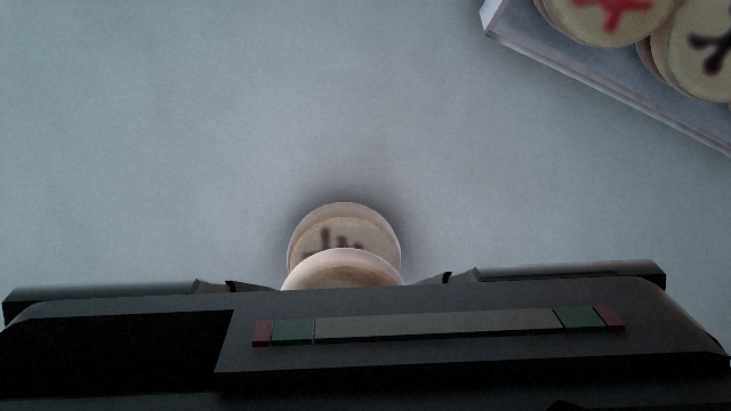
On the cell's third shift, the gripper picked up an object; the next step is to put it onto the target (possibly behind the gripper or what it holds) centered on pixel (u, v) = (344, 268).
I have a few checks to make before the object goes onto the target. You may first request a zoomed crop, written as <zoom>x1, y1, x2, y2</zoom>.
<zoom>220, 151, 480, 411</zoom>
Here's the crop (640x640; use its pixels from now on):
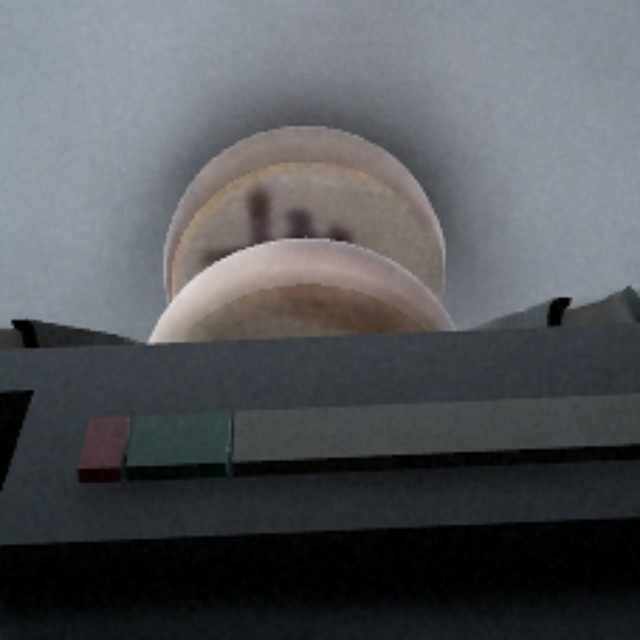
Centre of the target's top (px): (305, 288)
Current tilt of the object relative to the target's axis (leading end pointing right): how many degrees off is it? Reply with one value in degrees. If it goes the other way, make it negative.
0
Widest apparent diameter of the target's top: 277 px
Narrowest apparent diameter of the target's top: 248 px
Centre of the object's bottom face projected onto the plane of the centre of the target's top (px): (299, 250)
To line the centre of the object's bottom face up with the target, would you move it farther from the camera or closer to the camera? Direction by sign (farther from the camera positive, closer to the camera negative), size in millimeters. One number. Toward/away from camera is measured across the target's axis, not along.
4
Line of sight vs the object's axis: 26°
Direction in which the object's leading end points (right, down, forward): [-0.03, -0.33, 0.94]
